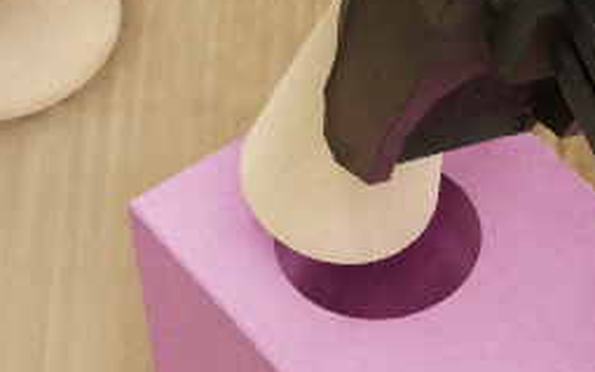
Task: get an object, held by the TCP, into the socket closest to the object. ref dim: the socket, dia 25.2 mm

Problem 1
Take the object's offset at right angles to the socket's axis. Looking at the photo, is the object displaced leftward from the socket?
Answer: Yes
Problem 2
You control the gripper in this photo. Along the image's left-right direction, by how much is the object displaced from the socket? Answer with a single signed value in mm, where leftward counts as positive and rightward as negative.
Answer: +4.3 mm
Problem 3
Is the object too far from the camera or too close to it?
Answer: Too far from the camera, by 5.9 mm.
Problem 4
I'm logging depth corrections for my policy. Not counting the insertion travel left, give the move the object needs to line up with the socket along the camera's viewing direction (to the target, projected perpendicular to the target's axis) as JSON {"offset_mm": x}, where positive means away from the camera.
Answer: {"offset_mm": -5.9}
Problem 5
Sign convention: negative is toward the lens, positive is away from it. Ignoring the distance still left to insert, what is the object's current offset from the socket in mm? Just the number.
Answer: 5.9
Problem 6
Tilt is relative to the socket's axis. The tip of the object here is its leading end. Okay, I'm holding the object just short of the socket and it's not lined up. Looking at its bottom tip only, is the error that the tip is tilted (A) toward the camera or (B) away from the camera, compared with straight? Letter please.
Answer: B
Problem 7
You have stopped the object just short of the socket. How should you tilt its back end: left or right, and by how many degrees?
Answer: Left, 12°
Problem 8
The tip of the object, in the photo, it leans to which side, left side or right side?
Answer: left
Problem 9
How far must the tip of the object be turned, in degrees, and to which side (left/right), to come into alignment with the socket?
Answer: 12 degrees, right
